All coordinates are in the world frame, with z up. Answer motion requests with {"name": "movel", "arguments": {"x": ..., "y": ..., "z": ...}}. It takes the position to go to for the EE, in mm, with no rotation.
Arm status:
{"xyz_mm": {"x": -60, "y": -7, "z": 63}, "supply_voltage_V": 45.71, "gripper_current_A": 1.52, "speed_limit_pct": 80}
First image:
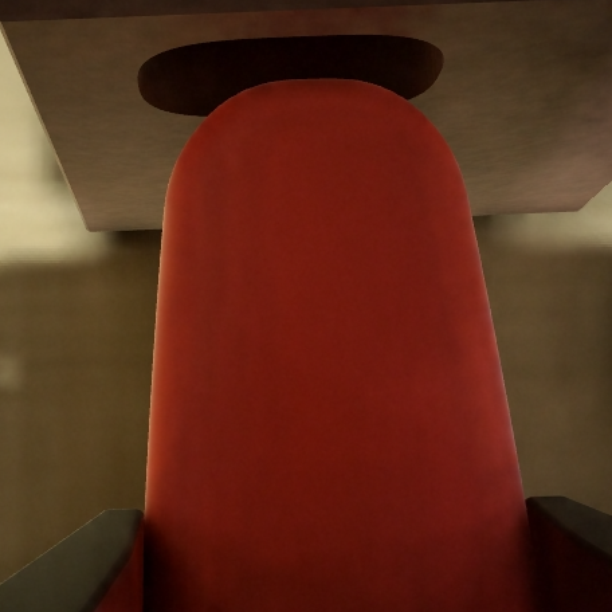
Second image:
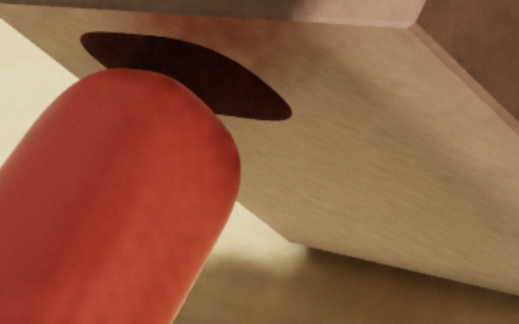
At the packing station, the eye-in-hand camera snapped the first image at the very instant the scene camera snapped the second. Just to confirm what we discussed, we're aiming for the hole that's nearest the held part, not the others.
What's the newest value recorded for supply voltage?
45.71 V
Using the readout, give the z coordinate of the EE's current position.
63
